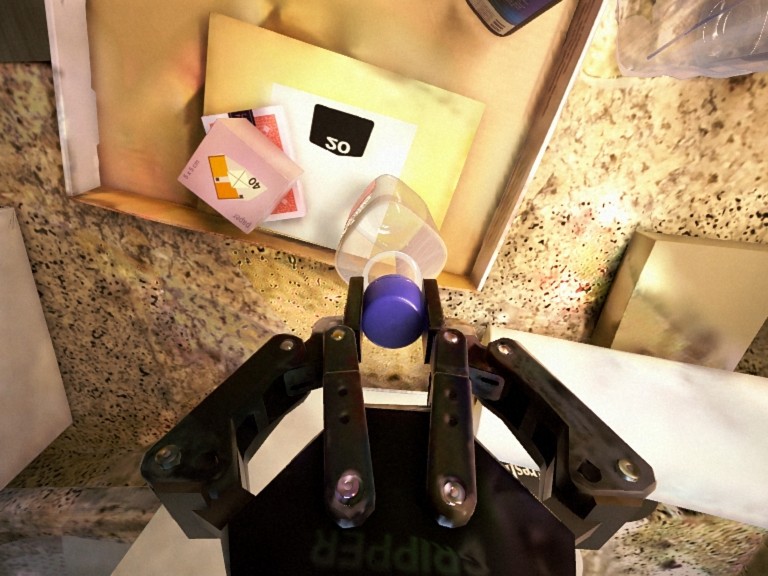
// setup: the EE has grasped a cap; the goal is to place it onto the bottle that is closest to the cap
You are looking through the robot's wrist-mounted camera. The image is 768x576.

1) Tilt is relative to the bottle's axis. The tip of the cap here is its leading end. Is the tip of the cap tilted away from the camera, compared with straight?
No
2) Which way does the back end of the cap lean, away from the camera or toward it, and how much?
Away from the camera, 4 degrees.
